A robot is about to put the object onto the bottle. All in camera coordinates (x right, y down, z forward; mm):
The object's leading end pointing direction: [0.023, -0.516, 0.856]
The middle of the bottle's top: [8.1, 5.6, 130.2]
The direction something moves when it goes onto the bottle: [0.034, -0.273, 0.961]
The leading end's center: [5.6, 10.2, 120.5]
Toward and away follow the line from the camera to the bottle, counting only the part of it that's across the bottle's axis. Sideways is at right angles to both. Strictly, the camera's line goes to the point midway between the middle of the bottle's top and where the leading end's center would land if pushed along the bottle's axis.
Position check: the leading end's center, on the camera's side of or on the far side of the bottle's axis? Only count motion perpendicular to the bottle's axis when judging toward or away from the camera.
Far side

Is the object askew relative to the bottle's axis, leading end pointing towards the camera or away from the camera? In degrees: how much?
15° towards

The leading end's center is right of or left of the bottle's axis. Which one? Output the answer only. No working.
Left
